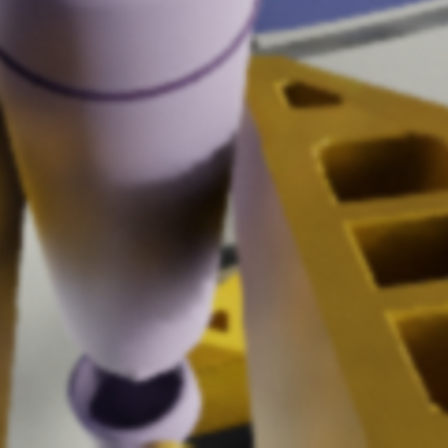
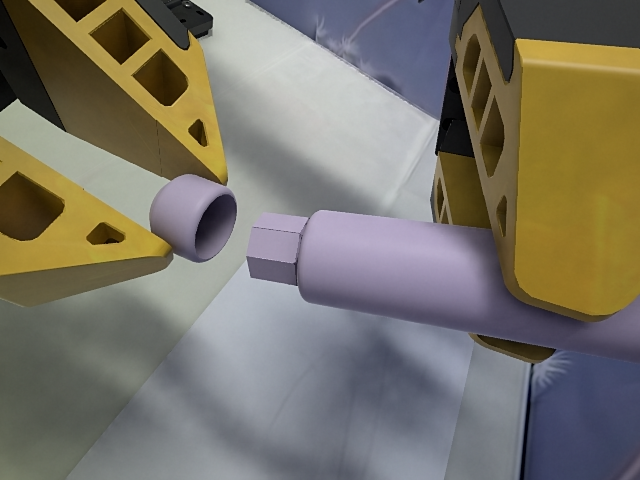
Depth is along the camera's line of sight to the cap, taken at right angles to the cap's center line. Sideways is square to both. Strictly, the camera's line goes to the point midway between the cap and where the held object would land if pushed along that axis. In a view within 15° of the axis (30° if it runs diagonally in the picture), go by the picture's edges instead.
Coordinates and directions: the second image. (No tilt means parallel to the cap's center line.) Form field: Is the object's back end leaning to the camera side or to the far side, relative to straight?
The back end leans 4° to the camera side.
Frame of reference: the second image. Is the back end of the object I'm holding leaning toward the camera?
Yes.
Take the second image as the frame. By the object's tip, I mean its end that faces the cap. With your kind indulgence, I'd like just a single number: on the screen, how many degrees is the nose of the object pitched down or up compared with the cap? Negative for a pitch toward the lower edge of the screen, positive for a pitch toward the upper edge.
-13°
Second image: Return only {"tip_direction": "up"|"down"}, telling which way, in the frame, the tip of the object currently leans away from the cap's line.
{"tip_direction": "down"}
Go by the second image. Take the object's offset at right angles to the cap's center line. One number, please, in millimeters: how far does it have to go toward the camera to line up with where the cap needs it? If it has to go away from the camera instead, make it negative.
-4.8 mm
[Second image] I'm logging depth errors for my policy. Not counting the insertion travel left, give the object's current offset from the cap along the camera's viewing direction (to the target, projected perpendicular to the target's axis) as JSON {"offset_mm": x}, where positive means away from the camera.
{"offset_mm": -4.8}
